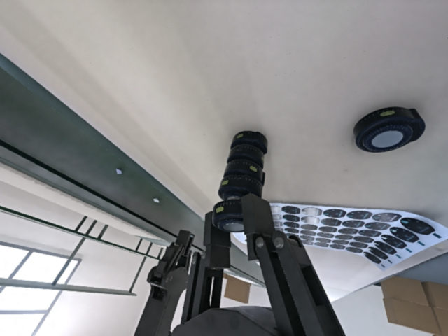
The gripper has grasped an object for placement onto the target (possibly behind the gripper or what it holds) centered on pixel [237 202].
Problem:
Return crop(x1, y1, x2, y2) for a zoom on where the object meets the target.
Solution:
crop(180, 170, 280, 270)
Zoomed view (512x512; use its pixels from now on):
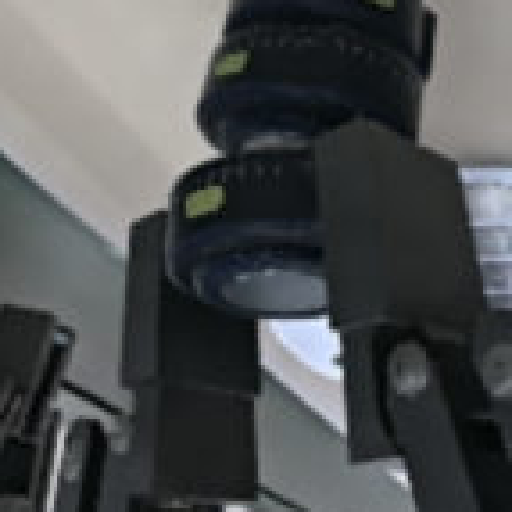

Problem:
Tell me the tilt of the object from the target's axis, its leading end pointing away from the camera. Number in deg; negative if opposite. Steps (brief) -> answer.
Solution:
Leading end at (287, 197)
10 mm back along its center line: (288, 273)
If it were straight, that would be at (272, 273)
The difference has a component of 1.8 px toward the camera
At about 2.44 px/mm, that's 1.8 / 2.44 = 0.7 mm
Its back end leans asin(0.7 / 10) = 4° that way, so its leading end points away from the camera
Answer: 4

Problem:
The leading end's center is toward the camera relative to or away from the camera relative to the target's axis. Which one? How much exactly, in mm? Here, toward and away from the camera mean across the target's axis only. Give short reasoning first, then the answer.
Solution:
Leading end at (287, 197), target at (292, 166)
Gap along the axis ≈ 5.1 mm
Pushed straight on, it lands at (294, 162)
Its miss has a component of 4.9 px toward the camera
Scale that way ≈ 3.03 px/mm
Offset = 4.9 / 3.03 = 1.6 mm
Answer: Toward, 1.6 mm
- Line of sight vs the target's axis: 67°
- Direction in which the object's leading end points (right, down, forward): [0.03, -0.78, 0.62]
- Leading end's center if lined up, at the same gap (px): (285, 202)
